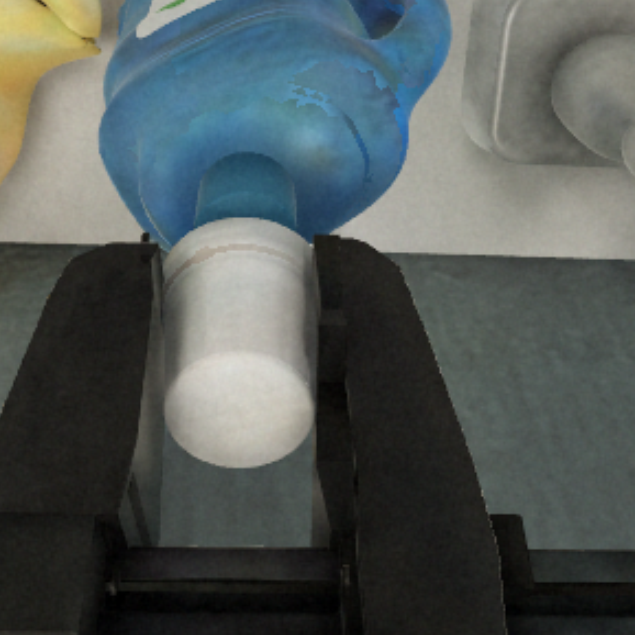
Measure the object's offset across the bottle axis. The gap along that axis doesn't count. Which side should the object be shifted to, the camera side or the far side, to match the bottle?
The camera side, 7 mm.
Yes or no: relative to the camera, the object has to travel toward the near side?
Yes
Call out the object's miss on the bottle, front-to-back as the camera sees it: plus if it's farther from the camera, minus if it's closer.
+7 mm
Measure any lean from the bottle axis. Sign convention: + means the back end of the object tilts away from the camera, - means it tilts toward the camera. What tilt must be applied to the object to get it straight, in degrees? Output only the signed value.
-2.8
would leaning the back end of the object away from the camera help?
no
